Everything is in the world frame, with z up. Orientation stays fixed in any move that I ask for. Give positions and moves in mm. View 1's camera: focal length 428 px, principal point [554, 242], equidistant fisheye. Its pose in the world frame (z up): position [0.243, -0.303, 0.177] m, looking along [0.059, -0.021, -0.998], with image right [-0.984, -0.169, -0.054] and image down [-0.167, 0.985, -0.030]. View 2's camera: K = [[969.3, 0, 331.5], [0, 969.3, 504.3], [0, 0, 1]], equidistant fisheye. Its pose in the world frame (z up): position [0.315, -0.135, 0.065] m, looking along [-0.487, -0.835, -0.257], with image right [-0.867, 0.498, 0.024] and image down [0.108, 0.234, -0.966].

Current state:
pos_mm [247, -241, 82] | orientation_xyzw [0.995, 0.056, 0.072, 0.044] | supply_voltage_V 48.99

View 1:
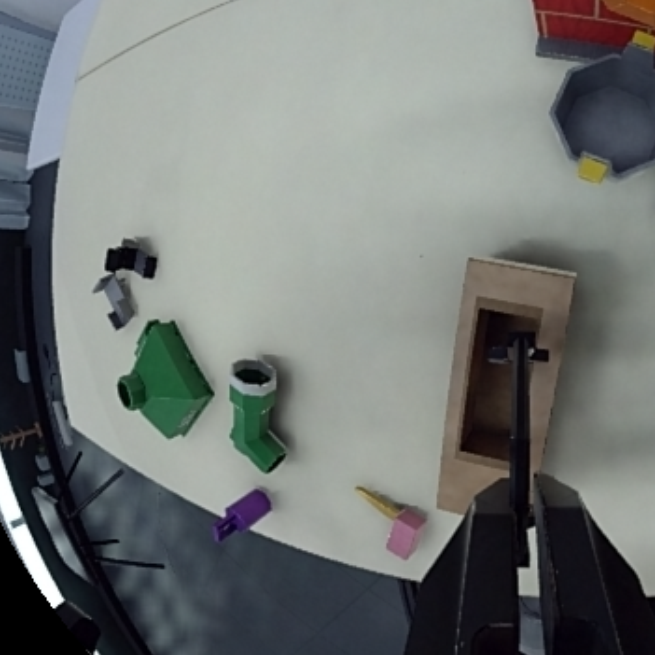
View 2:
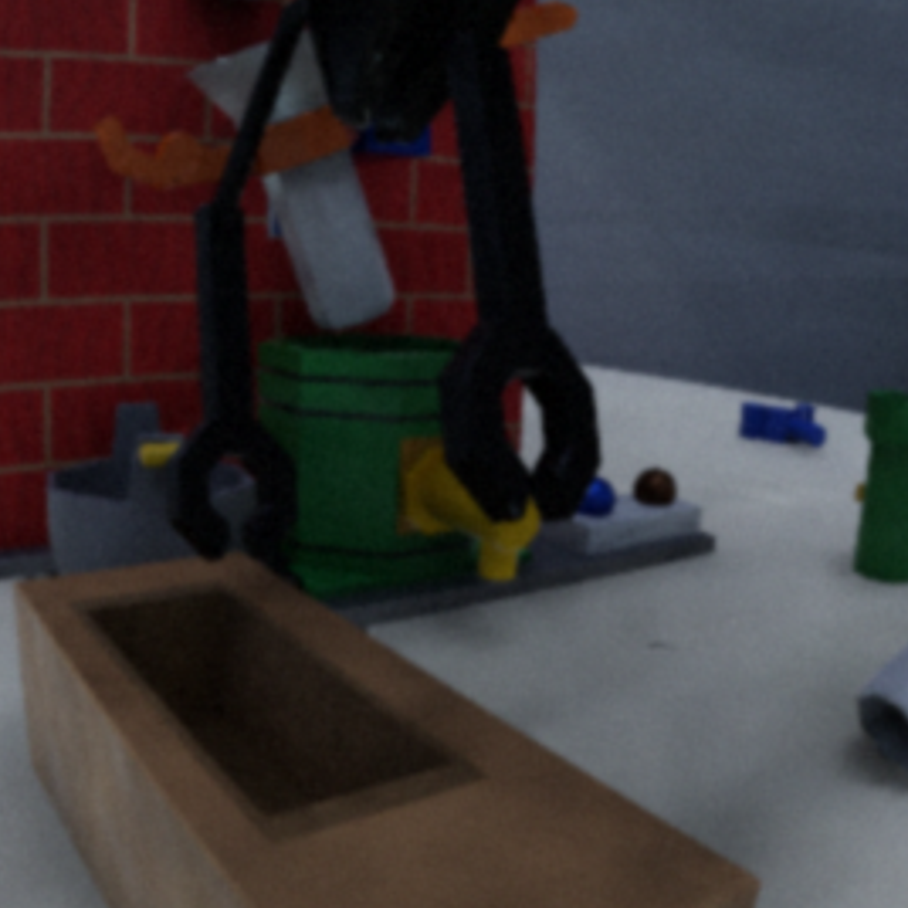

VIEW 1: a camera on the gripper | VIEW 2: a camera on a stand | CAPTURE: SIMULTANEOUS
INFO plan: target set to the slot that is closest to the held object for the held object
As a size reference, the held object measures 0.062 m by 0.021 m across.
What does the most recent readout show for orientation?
[0.995, 0.056, 0.072, 0.044]

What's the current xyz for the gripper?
[247, -241, 82]

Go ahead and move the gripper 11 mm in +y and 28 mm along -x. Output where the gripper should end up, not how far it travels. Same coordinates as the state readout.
[219, -230, 82]

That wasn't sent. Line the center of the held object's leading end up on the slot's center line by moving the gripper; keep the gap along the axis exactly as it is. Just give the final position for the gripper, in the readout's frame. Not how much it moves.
[260, -250, 82]
